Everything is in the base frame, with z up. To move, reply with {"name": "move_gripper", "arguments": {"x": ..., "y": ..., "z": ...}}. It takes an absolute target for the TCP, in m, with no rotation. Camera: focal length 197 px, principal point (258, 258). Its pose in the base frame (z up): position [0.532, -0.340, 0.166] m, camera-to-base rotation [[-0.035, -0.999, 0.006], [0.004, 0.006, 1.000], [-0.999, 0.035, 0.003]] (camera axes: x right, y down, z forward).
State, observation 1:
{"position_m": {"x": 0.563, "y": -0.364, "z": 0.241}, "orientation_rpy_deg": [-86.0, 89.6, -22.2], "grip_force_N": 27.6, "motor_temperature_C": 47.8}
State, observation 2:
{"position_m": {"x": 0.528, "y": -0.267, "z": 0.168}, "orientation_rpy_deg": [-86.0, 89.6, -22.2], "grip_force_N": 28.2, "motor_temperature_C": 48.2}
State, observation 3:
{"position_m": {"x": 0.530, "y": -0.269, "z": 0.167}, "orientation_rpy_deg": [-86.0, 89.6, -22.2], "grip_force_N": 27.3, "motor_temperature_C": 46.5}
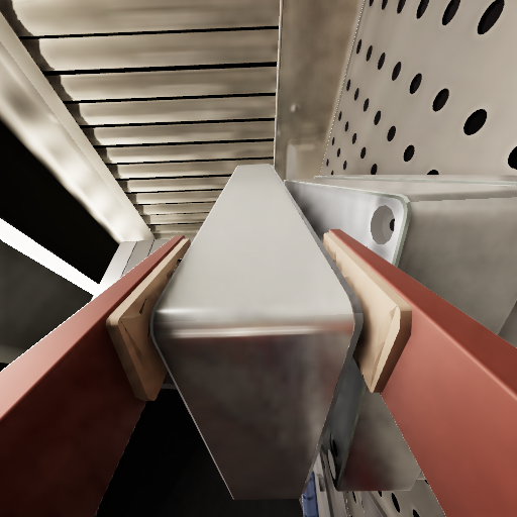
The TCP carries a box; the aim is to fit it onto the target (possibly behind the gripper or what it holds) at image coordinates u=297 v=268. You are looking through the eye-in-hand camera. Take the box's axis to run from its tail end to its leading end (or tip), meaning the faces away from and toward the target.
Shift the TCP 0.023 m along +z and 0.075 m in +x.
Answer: {"name": "move_gripper", "arguments": {"x": 0.605, "y": -0.269, "z": 0.190}}
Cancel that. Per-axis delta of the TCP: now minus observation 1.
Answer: {"x": -0.033, "y": 0.095, "z": -0.074}
